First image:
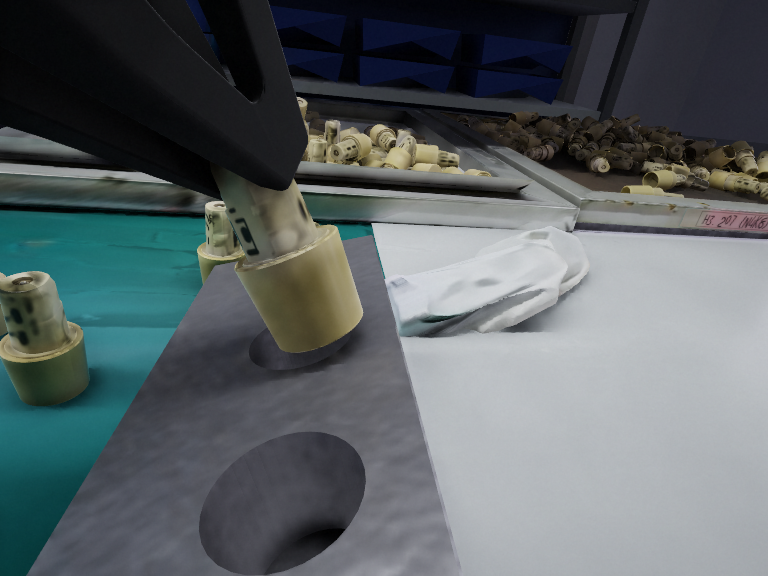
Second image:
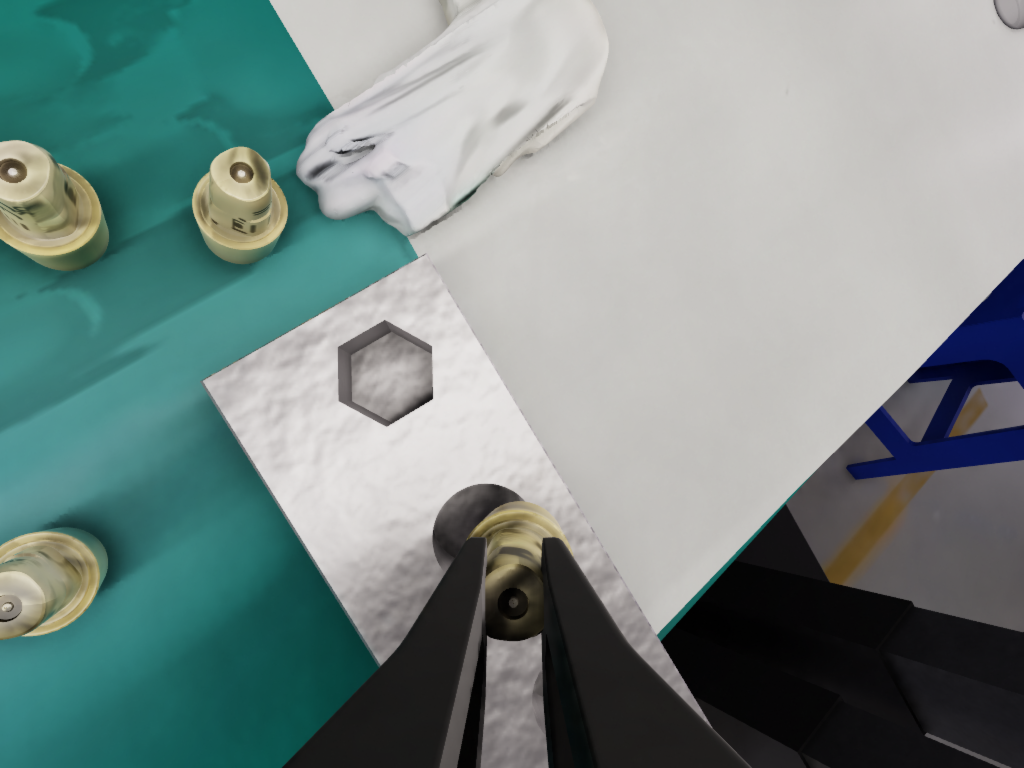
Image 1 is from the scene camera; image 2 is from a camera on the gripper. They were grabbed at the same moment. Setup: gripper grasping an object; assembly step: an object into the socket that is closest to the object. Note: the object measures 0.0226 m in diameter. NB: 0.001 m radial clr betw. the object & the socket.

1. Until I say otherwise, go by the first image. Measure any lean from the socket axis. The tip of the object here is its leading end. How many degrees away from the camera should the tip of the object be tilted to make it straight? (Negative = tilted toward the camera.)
7°

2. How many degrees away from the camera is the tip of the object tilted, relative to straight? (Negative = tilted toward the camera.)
-7°

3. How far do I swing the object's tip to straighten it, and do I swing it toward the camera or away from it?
7°, away from the camera

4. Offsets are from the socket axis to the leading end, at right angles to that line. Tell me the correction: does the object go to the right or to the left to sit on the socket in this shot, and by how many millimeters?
To the left, 4.8 millimeters

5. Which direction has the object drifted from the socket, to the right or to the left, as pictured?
It has drifted to the right.

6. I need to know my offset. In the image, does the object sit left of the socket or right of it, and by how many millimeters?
Right of it, 4.8 mm

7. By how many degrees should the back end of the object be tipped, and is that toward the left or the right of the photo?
8°, toward the right.

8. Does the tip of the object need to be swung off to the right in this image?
No.

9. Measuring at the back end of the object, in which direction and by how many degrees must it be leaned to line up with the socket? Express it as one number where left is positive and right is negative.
-8°

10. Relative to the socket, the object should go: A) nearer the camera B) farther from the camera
B

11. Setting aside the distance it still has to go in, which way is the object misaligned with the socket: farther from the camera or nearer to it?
Nearer
